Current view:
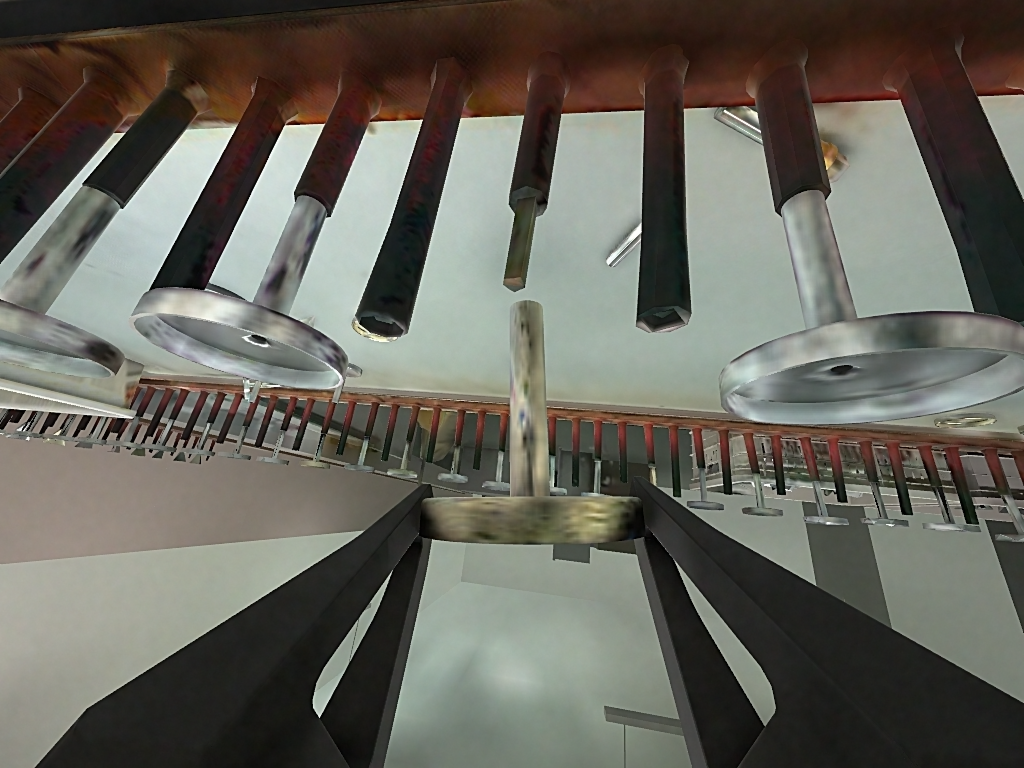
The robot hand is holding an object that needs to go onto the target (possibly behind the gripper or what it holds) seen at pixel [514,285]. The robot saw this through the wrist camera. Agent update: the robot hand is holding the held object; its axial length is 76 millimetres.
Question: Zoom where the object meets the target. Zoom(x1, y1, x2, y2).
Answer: zoom(450, 270, 590, 410)
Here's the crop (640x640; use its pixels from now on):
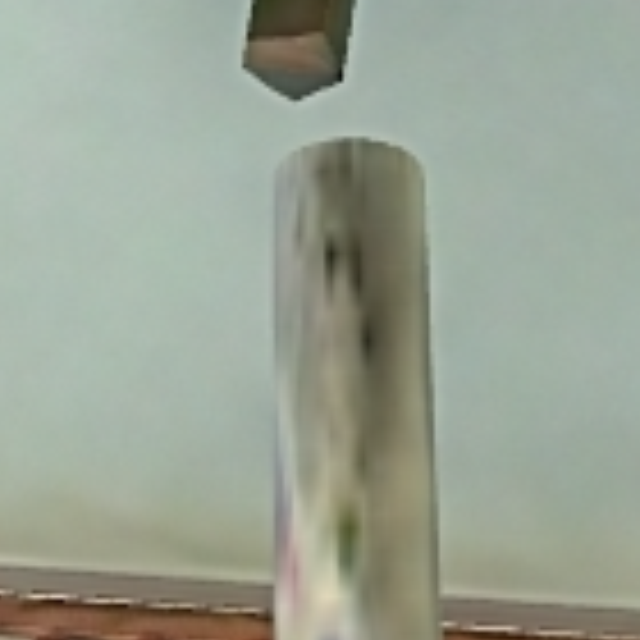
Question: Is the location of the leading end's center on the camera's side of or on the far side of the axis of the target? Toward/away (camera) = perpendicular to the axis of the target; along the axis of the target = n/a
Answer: Far side
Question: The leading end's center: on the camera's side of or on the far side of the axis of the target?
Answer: Far side
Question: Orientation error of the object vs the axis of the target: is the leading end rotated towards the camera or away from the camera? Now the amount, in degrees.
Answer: 1 degree towards
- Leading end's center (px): (348, 180)
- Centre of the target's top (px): (293, 70)
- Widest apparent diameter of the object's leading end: 152 px
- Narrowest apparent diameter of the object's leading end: 81 px
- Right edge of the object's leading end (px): (424, 182)
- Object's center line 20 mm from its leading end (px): (352, 407)
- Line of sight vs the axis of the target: 54 degrees
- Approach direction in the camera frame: [0.11, -0.93, 0.34]
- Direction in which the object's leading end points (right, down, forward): [0.00, -0.95, 0.33]
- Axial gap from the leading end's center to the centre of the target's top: 0.0067 m
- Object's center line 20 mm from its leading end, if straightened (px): (324, 403)
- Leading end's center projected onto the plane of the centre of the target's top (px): (355, 110)
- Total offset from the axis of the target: 0.0070 m
